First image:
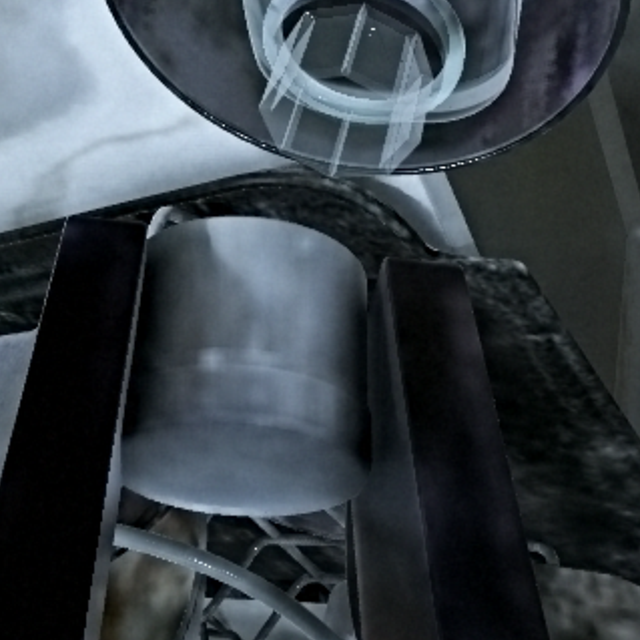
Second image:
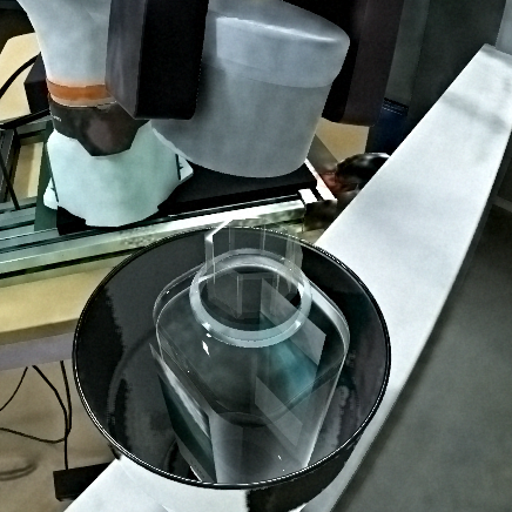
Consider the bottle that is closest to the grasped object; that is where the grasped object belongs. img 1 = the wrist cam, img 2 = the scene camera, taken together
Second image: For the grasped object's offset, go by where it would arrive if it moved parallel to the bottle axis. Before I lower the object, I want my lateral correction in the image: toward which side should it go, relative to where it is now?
The right.
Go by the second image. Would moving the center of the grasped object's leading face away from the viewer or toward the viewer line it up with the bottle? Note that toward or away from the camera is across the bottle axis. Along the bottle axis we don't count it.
Away
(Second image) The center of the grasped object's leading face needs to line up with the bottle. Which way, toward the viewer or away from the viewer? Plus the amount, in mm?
2 mm away
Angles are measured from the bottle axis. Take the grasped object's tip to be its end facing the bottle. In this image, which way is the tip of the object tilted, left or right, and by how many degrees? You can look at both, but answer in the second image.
Left, 14 degrees
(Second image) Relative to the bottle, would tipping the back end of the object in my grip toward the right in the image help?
No
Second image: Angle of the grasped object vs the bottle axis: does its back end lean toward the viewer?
No
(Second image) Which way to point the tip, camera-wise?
Away from the camera.
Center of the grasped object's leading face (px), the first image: (246, 279)
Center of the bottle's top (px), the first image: (337, 125)
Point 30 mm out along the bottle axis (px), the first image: (270, 354)
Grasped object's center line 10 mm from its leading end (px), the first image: (241, 376)
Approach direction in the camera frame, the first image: [0.29, -0.69, 0.66]
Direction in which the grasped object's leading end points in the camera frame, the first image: [0.07, -0.78, 0.63]
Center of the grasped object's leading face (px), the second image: (229, 133)
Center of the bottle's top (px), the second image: (252, 243)
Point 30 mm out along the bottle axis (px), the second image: (258, 85)
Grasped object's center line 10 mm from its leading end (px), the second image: (247, 70)
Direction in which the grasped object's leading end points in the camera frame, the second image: [-0.26, 0.73, 0.64]
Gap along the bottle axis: 23 mm
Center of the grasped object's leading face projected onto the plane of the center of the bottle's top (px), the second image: (230, 249)
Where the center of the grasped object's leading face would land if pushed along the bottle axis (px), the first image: (301, 114)
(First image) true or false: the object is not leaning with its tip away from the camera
true
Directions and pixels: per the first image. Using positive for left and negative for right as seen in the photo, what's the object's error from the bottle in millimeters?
+4 mm
